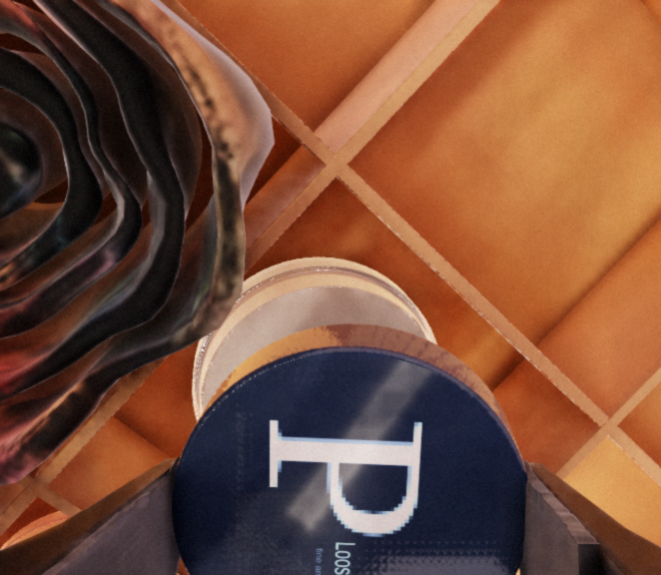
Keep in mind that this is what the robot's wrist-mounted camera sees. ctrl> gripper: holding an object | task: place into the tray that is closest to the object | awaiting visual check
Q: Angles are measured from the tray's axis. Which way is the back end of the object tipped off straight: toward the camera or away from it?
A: The back end is tipped toward the camera.
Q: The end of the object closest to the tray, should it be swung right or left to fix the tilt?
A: It should be swung left.
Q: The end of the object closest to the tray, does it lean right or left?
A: It leans right.
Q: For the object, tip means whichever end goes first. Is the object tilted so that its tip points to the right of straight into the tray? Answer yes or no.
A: yes
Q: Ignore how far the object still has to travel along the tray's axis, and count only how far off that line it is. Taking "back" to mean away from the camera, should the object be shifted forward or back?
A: forward
